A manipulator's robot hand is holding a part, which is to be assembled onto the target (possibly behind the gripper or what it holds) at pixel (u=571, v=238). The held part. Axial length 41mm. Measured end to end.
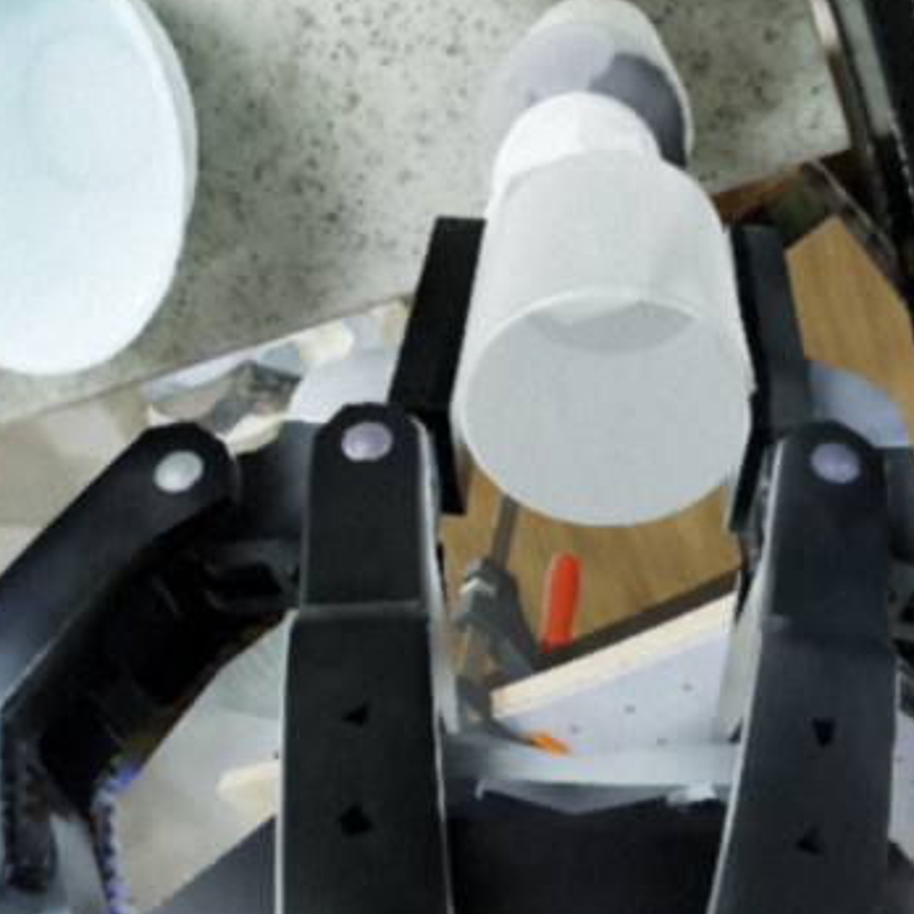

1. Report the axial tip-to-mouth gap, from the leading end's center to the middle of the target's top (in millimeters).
4 mm
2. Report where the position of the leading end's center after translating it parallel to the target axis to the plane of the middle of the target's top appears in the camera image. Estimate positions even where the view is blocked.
(609, 250)
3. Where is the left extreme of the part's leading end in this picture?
(492, 251)
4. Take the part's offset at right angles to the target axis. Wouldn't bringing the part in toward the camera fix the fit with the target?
Yes
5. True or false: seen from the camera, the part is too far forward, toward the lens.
False
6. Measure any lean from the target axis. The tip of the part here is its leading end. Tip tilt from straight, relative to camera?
4.6° toward the camera.
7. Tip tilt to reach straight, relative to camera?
4.6° away from the camera.
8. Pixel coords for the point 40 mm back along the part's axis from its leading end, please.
(605, 416)
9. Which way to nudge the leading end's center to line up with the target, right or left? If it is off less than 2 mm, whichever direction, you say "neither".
Left
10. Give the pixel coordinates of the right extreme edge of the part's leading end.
(724, 268)
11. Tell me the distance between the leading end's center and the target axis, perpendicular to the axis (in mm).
6 mm
